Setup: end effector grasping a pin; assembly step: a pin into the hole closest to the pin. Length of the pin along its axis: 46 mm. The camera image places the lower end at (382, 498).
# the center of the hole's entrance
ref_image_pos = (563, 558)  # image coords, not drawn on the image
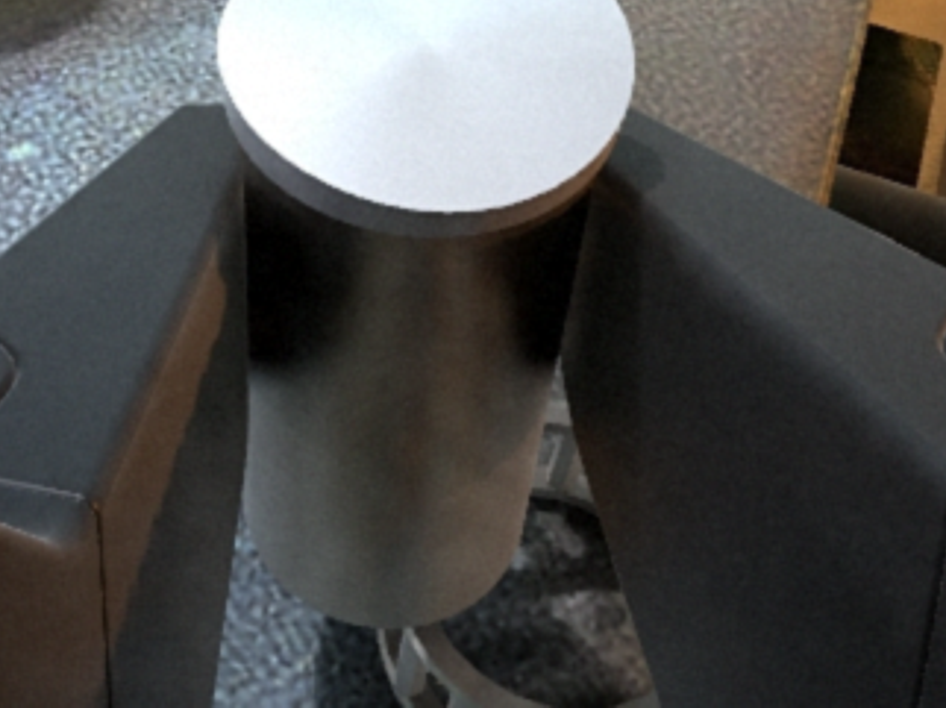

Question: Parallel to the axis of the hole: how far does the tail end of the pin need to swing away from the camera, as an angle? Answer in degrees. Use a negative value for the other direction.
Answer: -6

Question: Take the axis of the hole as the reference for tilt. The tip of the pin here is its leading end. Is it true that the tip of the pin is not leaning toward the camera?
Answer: No

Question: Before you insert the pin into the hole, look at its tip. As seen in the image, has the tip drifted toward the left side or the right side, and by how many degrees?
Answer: The right side, 3 degrees

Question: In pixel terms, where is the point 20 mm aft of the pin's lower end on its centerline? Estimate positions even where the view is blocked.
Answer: (397, 332)

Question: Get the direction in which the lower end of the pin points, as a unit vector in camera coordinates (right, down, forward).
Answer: [0.01, 0.72, 0.69]

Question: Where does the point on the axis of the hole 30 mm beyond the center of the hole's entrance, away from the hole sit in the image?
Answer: (643, 355)

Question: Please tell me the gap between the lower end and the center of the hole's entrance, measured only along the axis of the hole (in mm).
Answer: 1.1

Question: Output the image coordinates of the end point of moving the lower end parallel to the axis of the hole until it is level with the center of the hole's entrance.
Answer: (381, 505)

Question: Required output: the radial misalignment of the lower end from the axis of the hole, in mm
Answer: 13.1
